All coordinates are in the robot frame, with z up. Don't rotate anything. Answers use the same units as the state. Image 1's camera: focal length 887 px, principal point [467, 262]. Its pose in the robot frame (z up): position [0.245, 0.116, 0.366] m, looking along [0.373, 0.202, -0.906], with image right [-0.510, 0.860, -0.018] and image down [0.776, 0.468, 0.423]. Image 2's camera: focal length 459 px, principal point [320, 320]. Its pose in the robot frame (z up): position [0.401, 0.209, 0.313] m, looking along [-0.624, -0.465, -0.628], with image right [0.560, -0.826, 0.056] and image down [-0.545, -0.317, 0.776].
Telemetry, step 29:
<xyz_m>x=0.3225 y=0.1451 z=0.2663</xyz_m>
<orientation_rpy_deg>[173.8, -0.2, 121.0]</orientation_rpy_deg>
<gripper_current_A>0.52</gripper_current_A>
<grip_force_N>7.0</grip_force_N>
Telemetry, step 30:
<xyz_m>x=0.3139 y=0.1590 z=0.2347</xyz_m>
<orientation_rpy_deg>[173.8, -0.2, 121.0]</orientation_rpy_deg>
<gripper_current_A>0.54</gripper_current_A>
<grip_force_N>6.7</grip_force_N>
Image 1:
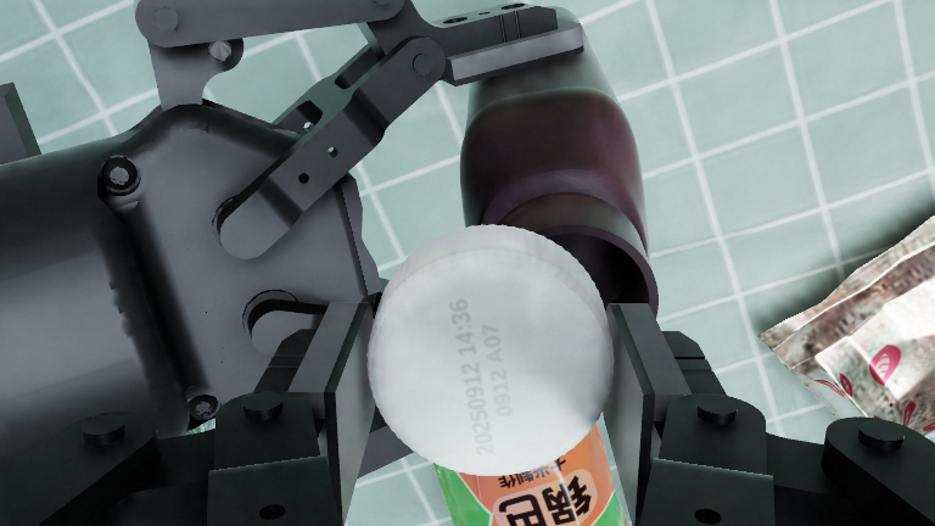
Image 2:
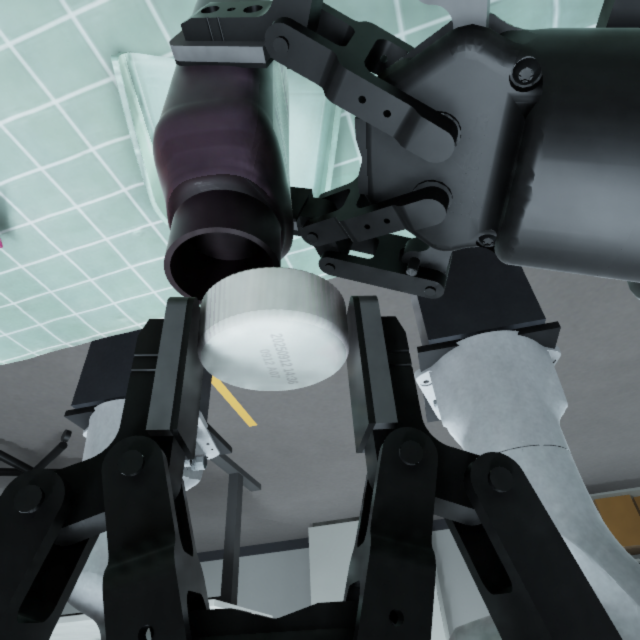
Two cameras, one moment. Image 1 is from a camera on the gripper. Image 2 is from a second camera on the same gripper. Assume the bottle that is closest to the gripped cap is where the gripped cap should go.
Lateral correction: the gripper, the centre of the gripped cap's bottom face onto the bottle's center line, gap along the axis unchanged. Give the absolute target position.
x=0.3077 y=0.1732 z=0.2347
